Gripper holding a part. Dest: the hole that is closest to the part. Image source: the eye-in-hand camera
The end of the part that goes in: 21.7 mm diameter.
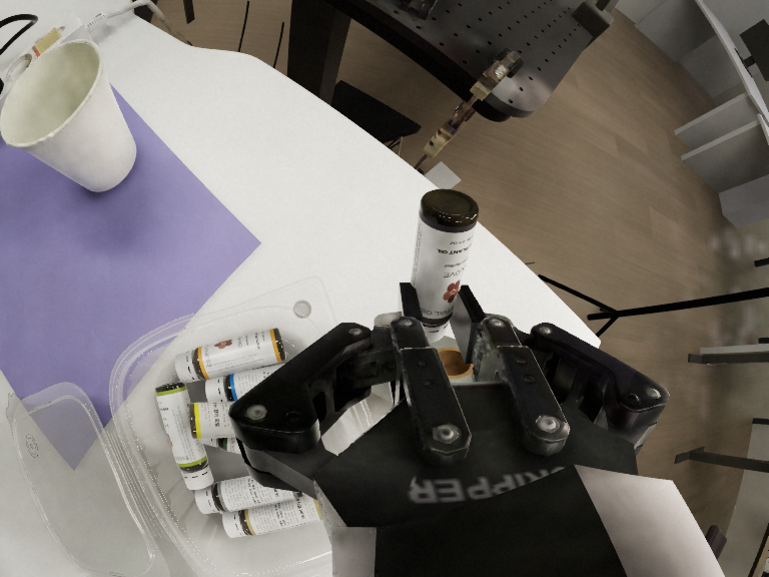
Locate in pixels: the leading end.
x=426, y=327

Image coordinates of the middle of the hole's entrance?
x=450, y=362

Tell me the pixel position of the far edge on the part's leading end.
x=428, y=313

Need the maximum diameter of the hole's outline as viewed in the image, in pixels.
41

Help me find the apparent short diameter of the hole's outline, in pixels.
25

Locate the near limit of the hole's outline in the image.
x=450, y=375

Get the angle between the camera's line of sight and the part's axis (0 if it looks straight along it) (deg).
39

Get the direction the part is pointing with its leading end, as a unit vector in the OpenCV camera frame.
[-0.04, 0.70, 0.71]

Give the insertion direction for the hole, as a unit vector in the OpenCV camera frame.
[0.03, 0.89, 0.45]

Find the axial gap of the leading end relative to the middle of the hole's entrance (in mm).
27.3

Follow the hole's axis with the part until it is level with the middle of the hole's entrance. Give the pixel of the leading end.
x=425, y=366

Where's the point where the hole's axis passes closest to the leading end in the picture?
x=453, y=323

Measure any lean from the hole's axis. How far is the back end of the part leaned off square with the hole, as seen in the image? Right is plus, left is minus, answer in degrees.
7°

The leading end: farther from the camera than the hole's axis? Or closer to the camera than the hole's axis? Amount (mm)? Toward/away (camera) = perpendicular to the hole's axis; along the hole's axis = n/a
5.4 mm closer

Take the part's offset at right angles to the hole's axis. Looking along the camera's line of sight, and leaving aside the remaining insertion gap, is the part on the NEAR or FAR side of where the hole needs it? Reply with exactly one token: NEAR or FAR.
NEAR

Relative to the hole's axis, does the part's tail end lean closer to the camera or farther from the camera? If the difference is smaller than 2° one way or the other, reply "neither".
Closer

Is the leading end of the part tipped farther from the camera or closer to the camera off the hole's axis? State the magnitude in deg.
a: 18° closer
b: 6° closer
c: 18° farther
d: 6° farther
c
